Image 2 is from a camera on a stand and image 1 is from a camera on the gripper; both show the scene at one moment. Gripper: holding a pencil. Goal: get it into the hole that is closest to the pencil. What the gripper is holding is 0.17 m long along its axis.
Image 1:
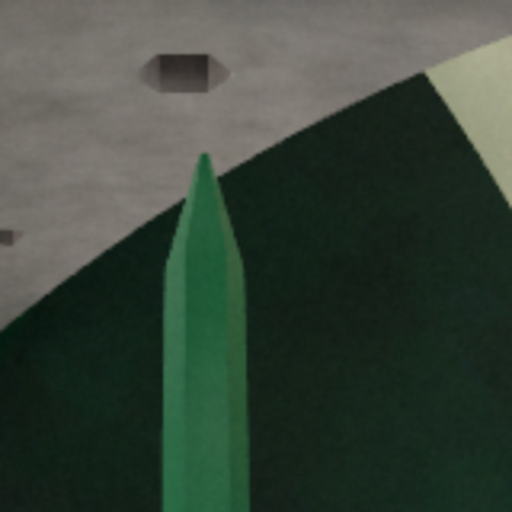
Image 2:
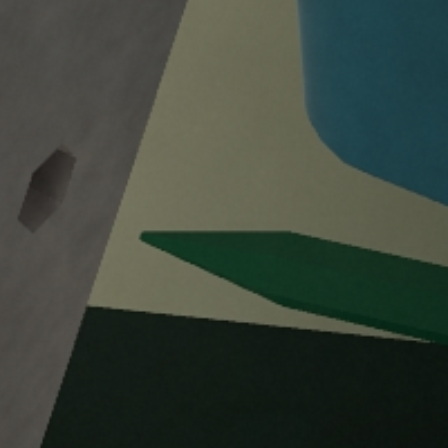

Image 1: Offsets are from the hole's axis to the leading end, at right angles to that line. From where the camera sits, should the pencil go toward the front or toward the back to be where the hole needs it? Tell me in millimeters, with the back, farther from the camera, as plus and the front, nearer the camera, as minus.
-2.6 mm
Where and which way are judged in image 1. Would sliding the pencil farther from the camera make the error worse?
Yes
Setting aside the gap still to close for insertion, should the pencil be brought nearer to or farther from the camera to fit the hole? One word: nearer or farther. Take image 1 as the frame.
nearer
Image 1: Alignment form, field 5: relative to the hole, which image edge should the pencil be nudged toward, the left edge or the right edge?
Left edge
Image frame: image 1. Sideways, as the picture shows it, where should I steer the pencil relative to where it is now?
Further left
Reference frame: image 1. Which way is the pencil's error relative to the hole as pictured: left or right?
Right
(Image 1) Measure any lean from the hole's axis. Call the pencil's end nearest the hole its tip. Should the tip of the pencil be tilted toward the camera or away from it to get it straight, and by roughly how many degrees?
Toward the camera, 19°
